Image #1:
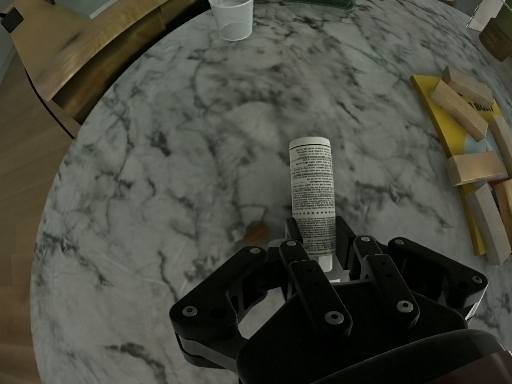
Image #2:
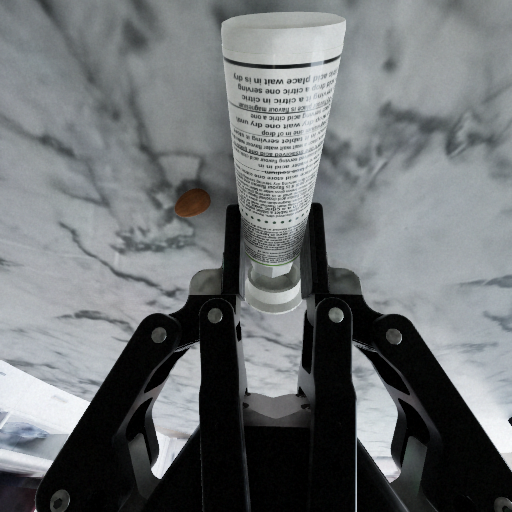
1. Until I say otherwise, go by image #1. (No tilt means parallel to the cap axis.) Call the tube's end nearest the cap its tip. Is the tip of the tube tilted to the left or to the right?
The tip is tilted to the left.

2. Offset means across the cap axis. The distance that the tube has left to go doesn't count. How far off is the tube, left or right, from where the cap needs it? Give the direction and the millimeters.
1.6 mm left

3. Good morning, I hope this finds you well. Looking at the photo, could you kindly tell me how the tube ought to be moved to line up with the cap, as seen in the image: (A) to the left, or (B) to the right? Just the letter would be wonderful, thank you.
B

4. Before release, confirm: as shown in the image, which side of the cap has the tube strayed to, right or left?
Left

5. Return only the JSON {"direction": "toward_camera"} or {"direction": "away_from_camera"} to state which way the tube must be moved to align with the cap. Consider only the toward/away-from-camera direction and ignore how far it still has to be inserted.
{"direction": "toward_camera"}

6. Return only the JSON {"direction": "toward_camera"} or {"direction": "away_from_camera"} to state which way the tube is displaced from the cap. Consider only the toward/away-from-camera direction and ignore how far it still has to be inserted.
{"direction": "away_from_camera"}

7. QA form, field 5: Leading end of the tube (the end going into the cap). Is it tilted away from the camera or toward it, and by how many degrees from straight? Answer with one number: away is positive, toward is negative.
13°

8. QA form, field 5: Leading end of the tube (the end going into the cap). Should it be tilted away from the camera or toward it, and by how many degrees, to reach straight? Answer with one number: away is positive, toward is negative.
-13°
